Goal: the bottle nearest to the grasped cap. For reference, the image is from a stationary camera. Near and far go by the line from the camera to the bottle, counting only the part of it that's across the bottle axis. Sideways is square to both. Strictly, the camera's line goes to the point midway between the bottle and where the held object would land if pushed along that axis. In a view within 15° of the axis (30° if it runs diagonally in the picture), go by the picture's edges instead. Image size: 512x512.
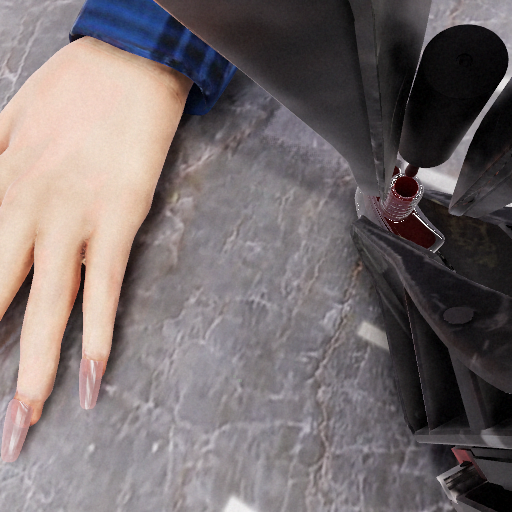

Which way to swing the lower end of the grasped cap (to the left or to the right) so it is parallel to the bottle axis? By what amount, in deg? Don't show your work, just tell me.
0°

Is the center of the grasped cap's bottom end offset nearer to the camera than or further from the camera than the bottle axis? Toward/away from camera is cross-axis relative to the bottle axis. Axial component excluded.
Further

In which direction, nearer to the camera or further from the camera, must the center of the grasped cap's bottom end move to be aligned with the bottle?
Nearer

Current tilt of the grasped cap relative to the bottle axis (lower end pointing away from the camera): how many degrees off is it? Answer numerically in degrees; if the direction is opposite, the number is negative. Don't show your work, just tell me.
10

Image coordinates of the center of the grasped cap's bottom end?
[410, 173]

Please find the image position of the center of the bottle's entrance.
[406, 186]

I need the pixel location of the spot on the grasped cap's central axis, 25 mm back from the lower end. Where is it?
[425, 140]

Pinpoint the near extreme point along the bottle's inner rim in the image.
[401, 196]

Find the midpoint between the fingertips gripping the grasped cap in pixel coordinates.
[436, 136]

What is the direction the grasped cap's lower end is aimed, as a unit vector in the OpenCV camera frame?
[0.20, 0.15, 0.97]

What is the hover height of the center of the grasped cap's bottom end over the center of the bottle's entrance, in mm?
1.0

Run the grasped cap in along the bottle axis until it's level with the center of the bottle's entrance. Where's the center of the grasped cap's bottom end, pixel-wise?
[409, 174]
